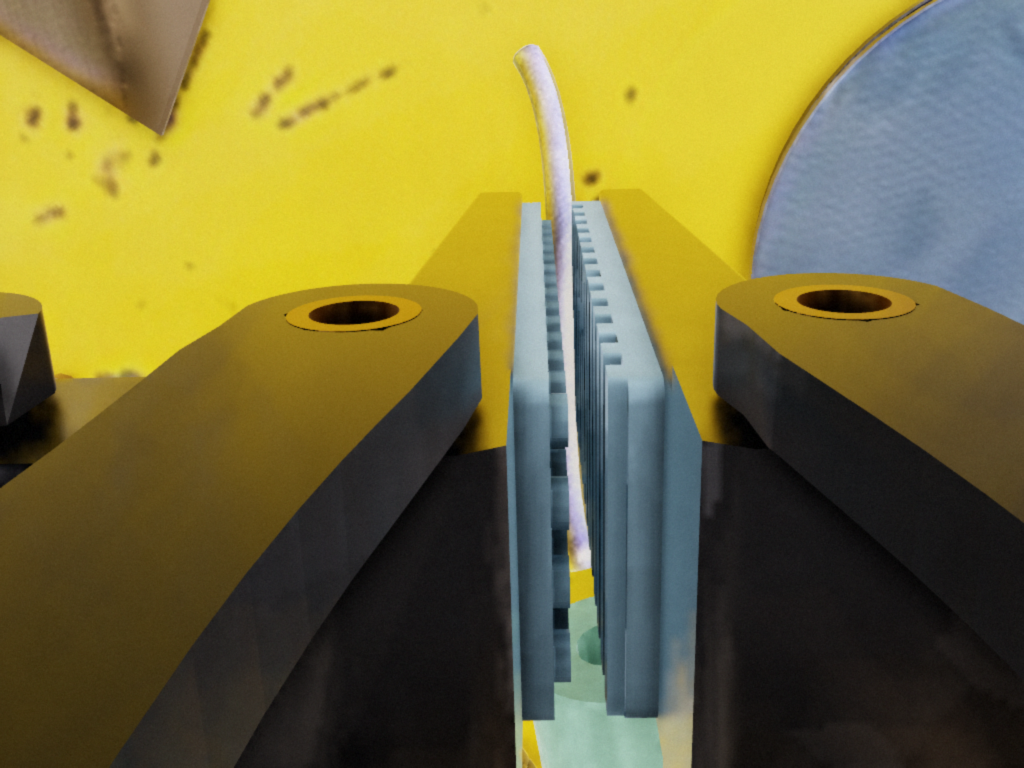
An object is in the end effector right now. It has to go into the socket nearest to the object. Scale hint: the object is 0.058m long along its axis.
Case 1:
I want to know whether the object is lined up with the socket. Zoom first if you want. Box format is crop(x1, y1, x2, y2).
crop(350, 280, 800, 730)
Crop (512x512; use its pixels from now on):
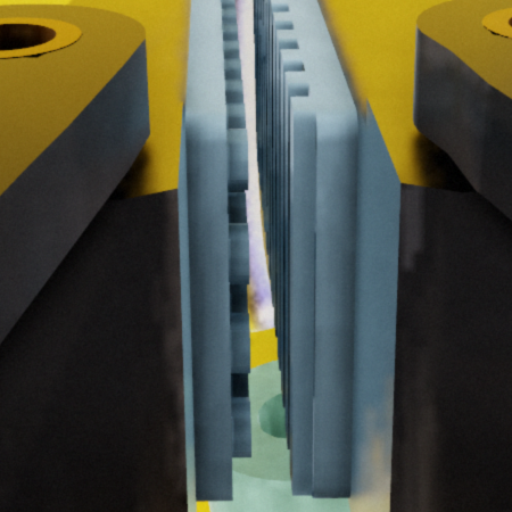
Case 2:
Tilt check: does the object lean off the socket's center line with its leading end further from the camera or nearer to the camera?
Nearer
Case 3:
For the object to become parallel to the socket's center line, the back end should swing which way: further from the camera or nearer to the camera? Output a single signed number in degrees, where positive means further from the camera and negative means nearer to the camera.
-26
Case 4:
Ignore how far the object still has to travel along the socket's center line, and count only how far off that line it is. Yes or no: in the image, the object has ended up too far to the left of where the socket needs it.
Yes
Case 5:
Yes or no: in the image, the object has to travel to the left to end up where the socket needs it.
No
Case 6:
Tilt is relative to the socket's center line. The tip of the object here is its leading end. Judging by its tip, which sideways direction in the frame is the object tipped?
Left
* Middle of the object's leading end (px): [264, 331]
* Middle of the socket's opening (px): [304, 412]
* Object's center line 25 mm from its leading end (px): [245, 65]
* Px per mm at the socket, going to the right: 10.6
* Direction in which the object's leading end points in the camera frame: [0.06, 0.99, -0.11]
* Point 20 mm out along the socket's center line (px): [275, 222]
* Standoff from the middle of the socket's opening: 9.3 mm
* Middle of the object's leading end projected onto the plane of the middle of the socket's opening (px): [278, 416]
